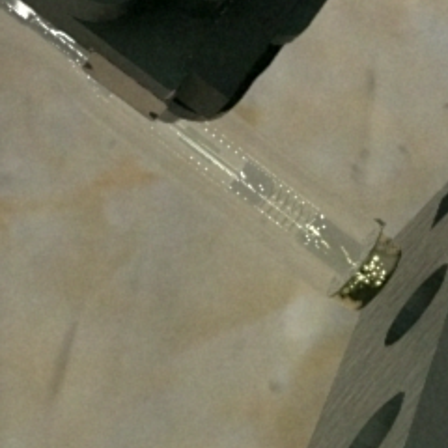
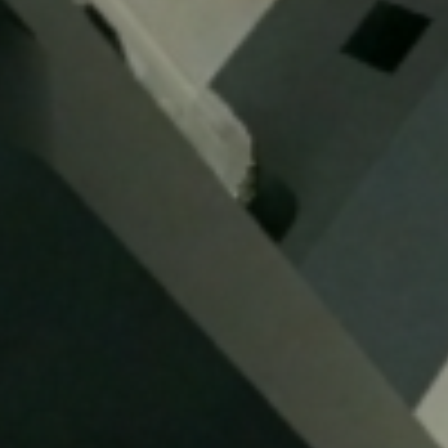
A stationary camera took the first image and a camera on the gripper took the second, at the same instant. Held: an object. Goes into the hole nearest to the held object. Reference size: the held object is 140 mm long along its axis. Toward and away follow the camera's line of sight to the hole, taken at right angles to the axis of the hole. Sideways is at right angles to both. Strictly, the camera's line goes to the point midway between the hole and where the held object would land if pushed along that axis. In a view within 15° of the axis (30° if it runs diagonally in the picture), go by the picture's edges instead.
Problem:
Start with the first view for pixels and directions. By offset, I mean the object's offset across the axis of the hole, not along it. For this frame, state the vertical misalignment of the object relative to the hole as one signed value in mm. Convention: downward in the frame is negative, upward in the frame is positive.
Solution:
-0.7 mm
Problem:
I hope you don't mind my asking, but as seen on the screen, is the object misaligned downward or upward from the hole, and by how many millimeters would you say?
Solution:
Downward, 0.7 mm
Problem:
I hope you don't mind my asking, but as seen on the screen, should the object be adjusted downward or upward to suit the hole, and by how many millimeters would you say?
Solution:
Upward, 0.7 mm
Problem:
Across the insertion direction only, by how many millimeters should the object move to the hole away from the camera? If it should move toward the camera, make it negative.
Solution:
-1.5 mm
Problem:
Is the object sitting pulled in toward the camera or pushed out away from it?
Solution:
Pushed out away from the camera, 1.5 mm.
